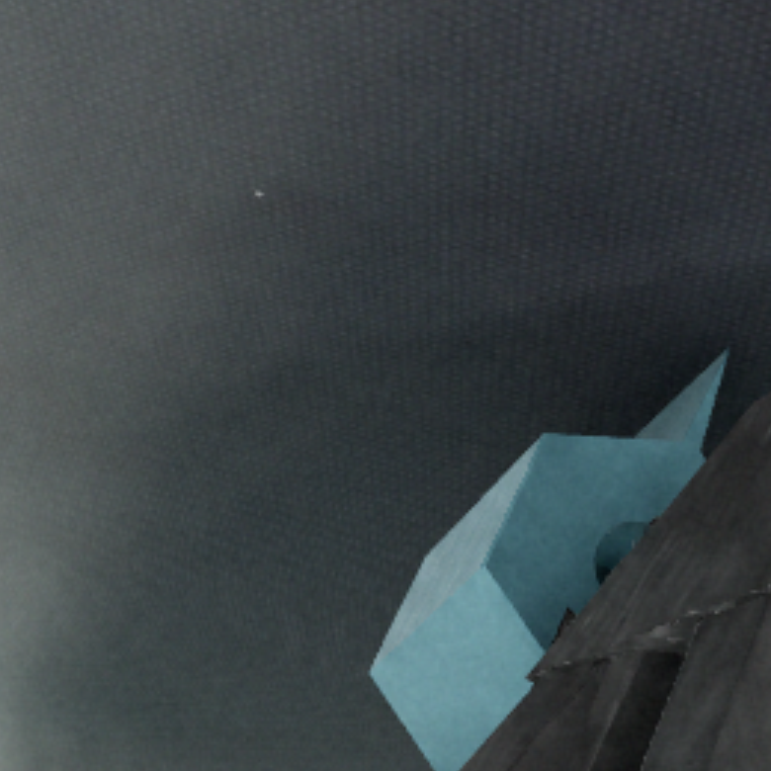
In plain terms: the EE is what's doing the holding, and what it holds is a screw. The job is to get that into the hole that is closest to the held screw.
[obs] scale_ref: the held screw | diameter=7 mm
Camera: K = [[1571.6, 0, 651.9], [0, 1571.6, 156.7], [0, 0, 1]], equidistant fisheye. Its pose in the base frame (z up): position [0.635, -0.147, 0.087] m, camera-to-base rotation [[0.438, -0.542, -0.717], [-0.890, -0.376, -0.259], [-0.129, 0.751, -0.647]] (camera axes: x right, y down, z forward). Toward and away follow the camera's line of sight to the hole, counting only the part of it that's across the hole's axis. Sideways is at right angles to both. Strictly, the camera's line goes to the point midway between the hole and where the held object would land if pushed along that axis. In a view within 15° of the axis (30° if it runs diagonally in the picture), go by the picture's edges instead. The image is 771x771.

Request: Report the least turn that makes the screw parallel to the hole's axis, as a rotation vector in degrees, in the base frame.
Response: [0, -3, 15]

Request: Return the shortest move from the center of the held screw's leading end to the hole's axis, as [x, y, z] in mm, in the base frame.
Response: [0.0, -0.3, 0.0]

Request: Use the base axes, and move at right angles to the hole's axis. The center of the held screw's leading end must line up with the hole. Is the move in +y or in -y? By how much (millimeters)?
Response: 0 mm

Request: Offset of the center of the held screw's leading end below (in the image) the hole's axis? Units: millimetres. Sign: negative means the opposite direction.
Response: 0

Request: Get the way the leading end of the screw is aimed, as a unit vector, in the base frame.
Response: [-0.96, 0.26, 0.06]

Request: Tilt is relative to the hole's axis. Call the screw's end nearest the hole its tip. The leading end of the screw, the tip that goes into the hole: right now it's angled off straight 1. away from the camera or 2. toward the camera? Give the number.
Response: 2

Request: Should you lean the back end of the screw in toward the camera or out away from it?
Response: toward
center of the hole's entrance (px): [642, 569]
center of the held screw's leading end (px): [652, 559]
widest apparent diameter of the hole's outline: 104 px
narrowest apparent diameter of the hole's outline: 87 px
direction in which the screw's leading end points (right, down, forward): [-0.66, 0.47, 0.59]
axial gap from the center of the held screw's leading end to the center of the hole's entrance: 3 mm
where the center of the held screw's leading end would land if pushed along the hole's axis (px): [639, 568]
